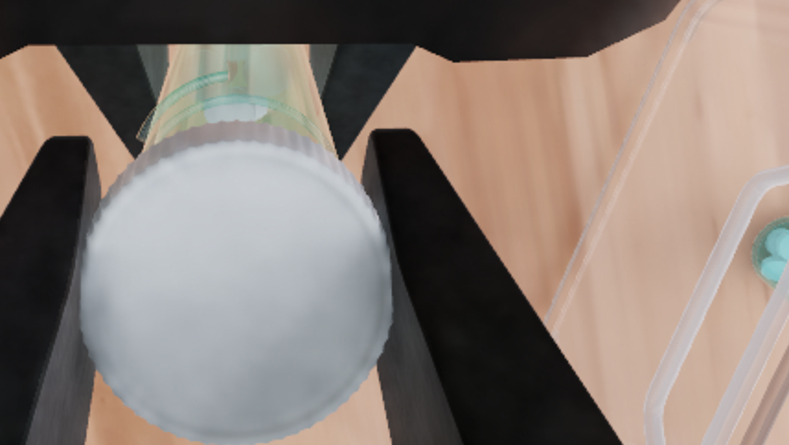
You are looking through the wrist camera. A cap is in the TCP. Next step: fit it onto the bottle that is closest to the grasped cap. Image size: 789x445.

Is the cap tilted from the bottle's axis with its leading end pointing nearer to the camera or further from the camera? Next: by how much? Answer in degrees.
Further, 2.7°
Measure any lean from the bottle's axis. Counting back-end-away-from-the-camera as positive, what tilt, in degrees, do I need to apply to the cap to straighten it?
2.7 degrees
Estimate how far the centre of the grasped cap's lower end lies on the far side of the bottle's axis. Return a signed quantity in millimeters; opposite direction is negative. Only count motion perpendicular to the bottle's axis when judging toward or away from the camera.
-2
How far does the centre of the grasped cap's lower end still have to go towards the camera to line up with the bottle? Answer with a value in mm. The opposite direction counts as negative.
-2
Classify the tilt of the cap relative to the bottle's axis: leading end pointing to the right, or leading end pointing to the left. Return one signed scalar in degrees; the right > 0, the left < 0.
-0.9
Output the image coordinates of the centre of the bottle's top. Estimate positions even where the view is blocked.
(239, 197)
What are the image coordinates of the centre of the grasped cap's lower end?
(235, 265)
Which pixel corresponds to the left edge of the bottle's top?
(132, 200)
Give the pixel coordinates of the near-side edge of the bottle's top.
(237, 94)
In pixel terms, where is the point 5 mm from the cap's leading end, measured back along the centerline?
(236, 289)
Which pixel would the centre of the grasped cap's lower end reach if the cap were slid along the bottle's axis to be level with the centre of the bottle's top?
(235, 184)
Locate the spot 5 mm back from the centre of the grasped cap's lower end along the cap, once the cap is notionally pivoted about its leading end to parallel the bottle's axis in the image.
(236, 292)
